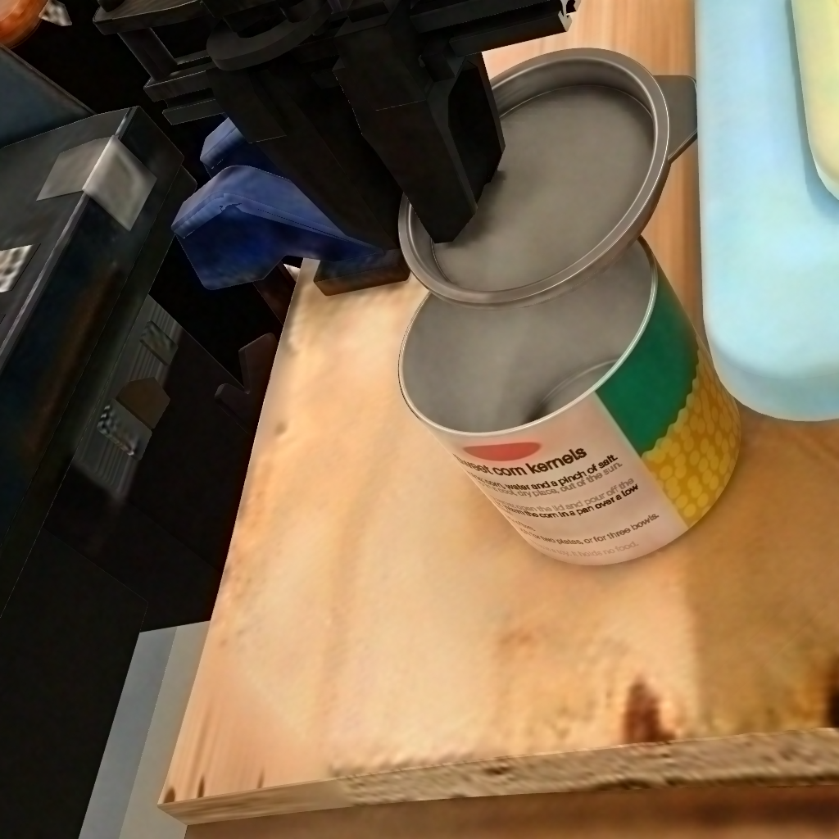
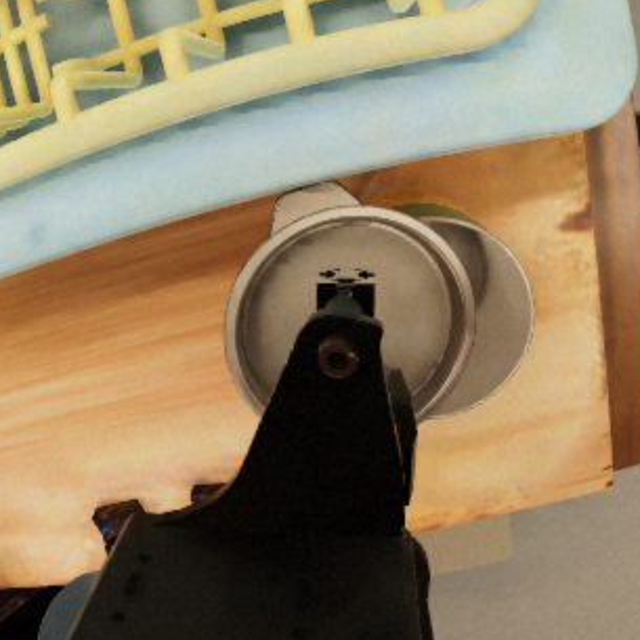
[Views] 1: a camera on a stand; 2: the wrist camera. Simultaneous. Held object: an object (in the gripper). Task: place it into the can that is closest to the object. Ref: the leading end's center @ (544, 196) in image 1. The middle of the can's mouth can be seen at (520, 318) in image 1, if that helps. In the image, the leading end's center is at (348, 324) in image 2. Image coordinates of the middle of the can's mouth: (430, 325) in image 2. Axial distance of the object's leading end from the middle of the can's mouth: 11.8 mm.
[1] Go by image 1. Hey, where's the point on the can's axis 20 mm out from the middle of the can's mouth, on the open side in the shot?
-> (475, 255)
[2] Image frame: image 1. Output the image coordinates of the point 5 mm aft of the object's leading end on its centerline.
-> (533, 182)
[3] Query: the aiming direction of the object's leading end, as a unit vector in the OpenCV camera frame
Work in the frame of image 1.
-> [0.53, 0.41, 0.74]
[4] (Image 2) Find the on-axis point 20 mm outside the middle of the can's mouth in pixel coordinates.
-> (442, 353)
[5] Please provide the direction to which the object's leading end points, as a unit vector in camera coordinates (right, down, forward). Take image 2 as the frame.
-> [-0.20, -0.41, 0.89]
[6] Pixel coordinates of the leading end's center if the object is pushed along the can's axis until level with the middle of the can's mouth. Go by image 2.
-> (347, 309)
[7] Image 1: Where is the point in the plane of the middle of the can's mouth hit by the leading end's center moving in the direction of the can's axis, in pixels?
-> (567, 234)
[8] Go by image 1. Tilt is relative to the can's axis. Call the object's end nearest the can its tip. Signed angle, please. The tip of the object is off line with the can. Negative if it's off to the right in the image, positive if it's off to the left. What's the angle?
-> -6°
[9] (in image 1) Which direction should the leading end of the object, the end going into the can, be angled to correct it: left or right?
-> left
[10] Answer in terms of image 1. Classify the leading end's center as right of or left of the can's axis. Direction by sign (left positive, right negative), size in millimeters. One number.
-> -18.1
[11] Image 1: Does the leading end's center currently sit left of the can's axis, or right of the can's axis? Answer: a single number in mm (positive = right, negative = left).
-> 18.1
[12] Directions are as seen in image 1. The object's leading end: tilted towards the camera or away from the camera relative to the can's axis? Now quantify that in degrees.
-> 8° away
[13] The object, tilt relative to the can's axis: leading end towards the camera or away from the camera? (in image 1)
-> away
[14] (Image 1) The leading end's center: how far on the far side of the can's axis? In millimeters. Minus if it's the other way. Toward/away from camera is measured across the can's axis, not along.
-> 14.6
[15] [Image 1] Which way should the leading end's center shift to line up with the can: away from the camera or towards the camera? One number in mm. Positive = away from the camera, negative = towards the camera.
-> -14.6
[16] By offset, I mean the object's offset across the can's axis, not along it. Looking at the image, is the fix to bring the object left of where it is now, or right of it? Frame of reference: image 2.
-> The fix is to bring it right.
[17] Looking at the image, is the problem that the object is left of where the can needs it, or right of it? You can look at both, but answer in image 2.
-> It's left of it.
